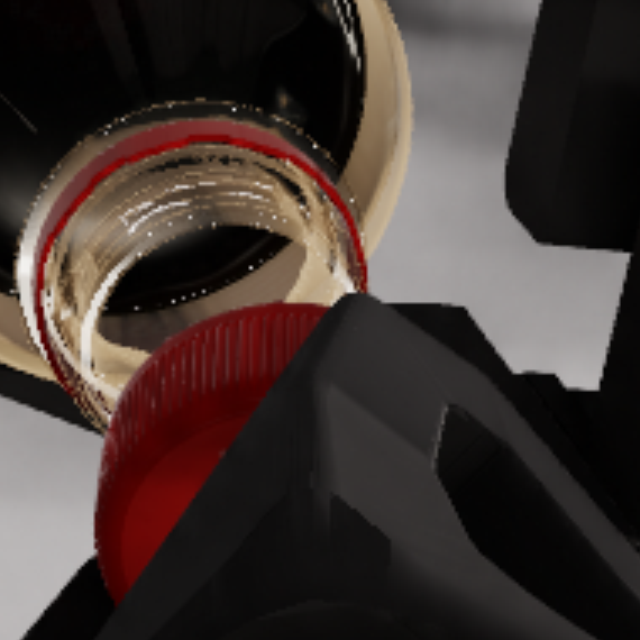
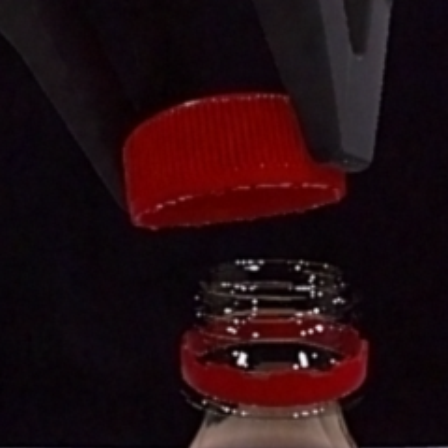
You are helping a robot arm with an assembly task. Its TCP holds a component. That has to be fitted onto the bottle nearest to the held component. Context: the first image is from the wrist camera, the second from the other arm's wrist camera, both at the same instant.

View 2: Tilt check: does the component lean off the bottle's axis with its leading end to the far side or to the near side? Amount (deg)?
near side, 10°

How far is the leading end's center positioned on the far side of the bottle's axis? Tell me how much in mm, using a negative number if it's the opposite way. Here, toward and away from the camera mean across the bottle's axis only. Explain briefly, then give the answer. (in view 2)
View 2: leading end at [239, 209], bottle at [274, 271]
View 1: leading end at [289, 459], bottle at [223, 347]
Let g be the gap along the axis, d the offset away from view 2's camera, and s the offset to the right in view 2
s ≈ -5.2 mm
In view 2 it looks 8.8 mm out along the axis: 0.99 g + 0.17 d + 0.01 s = 8.8
In view 1 it looks 1.8 mm across the axis (right is positive): -0.89 d + 0.45 s = 1.8
Solving: g = 9.7 mm, d = -4.7 mm
So: -4.7

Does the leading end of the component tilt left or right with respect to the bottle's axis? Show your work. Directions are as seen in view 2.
Leading end at [239, 209]
10 mm back along its center line: [230, 143]
If it were straight, that would be at [238, 140]
The difference has a component of 9.2 px left
At about 7.26 px/mm, that's 9.2 / 7.26 = 1.3 mm
Its rear end leans asin(1.3 / 10) = 7° that way, so its leading end points right
So: right
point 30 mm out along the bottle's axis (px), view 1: [291, 525]
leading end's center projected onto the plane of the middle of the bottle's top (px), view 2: [240, 276]
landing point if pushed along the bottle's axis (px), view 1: [267, 406]

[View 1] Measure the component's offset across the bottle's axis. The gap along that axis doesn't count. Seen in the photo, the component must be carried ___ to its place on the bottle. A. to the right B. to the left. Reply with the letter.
B

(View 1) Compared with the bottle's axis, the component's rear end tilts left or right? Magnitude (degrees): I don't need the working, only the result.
left, 12°

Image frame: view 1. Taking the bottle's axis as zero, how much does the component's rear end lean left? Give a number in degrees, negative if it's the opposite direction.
12
